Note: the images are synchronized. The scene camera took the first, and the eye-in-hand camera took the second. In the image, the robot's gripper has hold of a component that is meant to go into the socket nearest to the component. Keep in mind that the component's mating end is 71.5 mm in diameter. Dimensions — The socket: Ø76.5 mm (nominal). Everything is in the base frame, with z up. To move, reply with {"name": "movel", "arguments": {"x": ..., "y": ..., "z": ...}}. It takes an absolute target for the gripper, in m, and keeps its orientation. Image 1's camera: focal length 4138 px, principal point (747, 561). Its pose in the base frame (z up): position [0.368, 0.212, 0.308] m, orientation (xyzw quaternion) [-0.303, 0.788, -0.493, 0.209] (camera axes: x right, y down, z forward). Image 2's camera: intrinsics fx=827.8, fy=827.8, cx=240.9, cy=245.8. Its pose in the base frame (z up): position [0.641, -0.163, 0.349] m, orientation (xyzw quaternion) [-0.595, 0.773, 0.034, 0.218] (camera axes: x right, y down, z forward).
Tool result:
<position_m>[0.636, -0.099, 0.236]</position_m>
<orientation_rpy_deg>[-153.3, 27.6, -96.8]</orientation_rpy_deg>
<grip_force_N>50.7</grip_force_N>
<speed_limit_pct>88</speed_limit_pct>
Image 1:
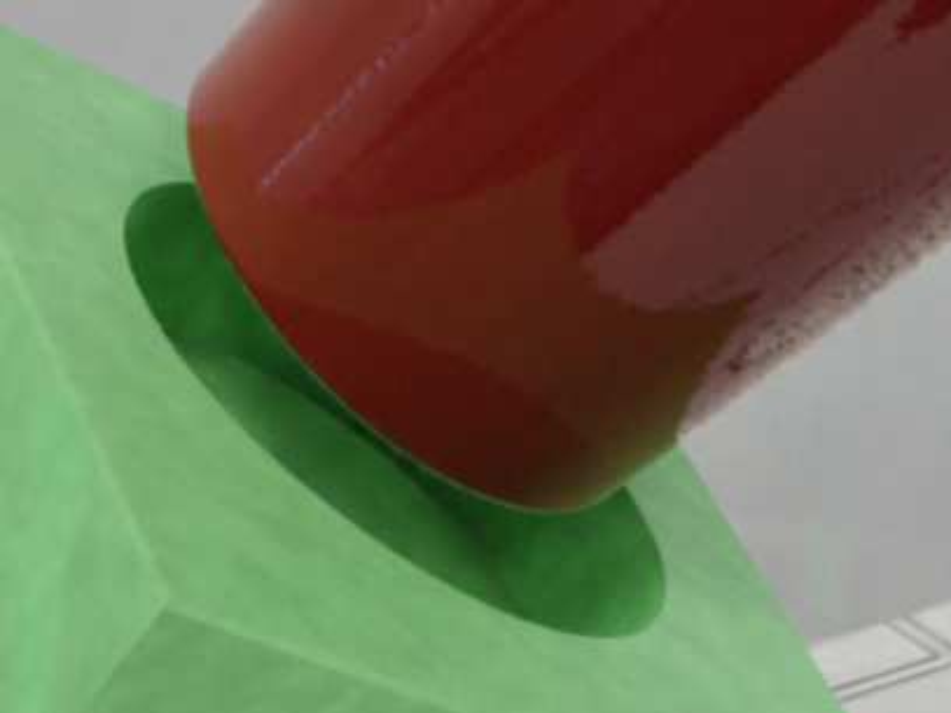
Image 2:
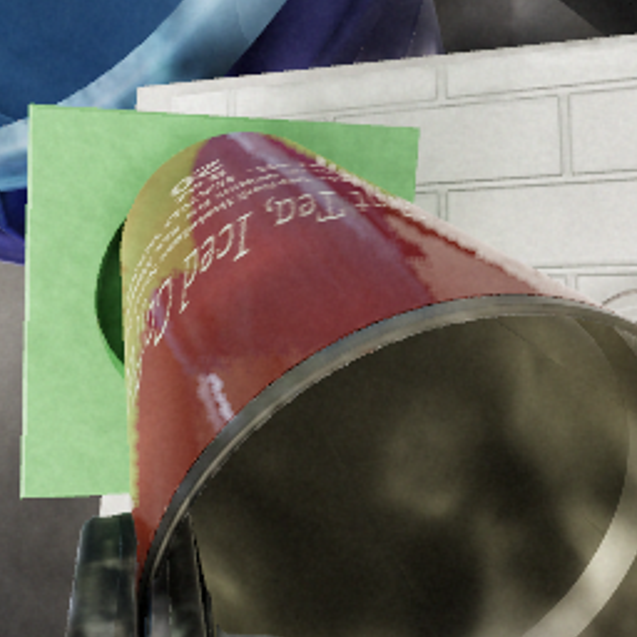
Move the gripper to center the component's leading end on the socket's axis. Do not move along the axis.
{"name": "movel", "arguments": {"x": 0.622, "y": -0.091, "z": 0.232}}

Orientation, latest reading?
[-153.3, 27.6, -96.8]
